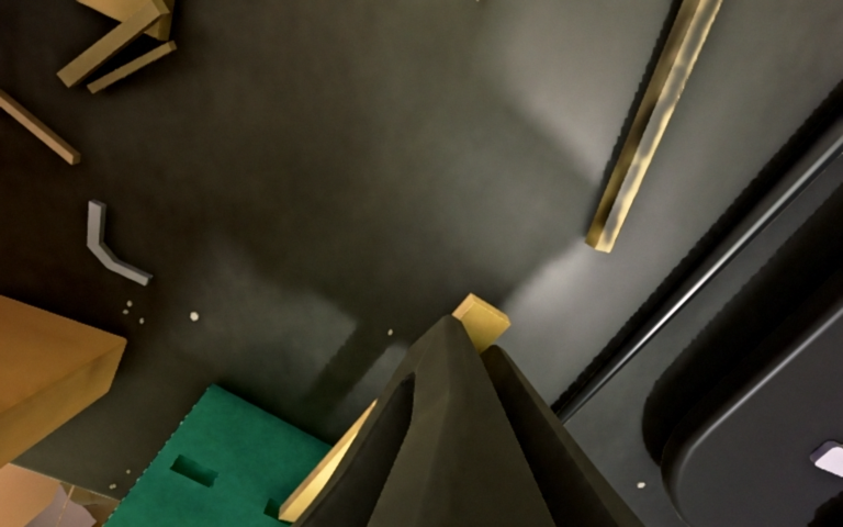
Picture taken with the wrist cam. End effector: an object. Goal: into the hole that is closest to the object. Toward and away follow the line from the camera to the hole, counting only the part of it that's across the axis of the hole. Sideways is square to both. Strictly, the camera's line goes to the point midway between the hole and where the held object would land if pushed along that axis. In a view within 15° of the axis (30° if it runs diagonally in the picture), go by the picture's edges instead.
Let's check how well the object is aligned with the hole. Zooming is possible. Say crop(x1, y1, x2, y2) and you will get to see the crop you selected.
crop(230, 417, 340, 527)
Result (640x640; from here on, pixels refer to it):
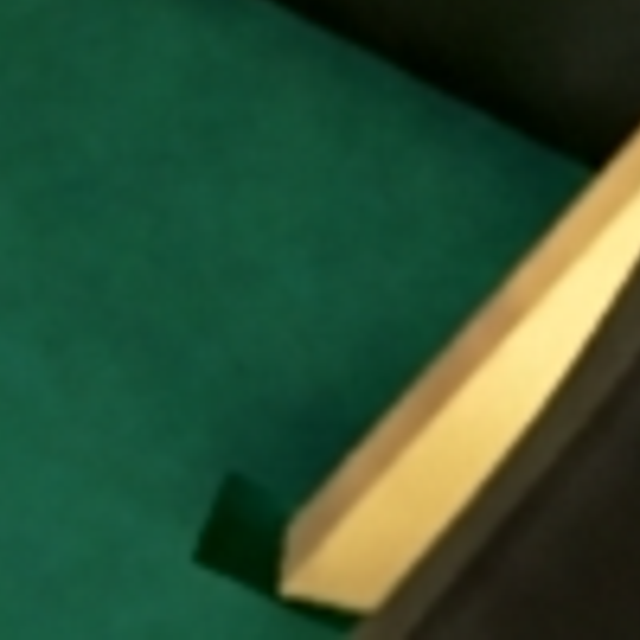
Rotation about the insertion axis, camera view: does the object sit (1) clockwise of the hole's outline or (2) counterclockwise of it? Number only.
2
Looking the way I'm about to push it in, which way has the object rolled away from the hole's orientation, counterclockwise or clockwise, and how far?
Counterclockwise, 14°.
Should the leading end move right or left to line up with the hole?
Left
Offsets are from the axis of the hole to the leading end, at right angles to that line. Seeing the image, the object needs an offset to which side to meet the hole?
The left
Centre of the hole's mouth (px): (319, 567)
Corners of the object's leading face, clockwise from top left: (282, 534), (479, 571), (475, 635), (273, 599)
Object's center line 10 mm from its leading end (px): (479, 480)
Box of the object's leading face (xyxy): [273, 534, 479, 635]
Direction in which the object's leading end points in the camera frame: [-0.59, 0.72, 0.37]
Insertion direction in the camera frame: [-0.57, 0.72, 0.39]
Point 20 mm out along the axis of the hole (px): (511, 358)
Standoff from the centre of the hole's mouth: 2.4 mm
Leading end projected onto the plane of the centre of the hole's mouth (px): (357, 608)
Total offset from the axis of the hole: 2.7 mm
